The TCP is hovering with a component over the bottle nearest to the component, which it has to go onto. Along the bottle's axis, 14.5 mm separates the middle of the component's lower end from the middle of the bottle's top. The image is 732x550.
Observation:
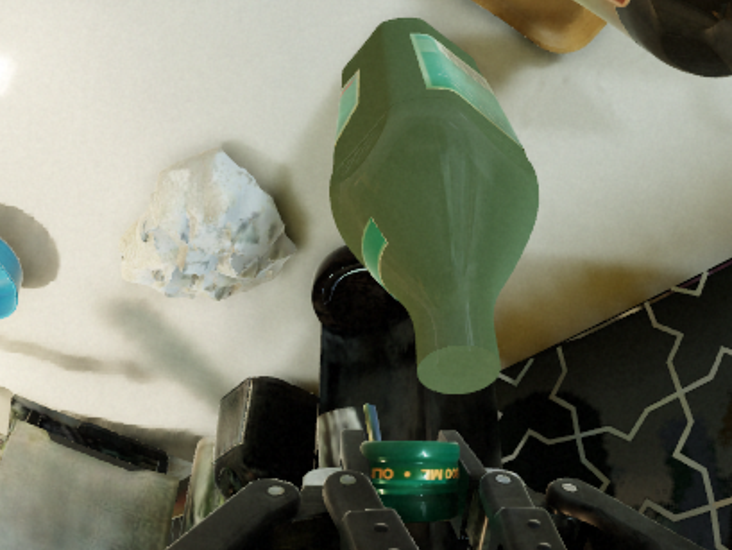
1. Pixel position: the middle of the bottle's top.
x=459, y=371
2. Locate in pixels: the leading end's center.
x=410, y=441
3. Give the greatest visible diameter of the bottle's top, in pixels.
84 px
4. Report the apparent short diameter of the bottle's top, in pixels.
48 px
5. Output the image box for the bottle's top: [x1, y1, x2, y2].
[416, 345, 500, 394]
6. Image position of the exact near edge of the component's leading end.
x=405, y=441
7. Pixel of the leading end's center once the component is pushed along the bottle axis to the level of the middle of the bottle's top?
x=409, y=402
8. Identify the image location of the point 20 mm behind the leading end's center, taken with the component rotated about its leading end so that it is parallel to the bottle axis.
x=410, y=502
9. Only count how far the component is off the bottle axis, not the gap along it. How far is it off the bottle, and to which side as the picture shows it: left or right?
16.1 mm to the left
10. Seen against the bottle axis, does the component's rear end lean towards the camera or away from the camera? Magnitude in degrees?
Away, 26°
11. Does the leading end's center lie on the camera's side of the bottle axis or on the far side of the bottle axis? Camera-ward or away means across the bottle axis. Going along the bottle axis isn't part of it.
Far side
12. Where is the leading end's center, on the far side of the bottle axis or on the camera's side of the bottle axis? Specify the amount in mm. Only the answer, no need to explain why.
Far side, 15.9 mm
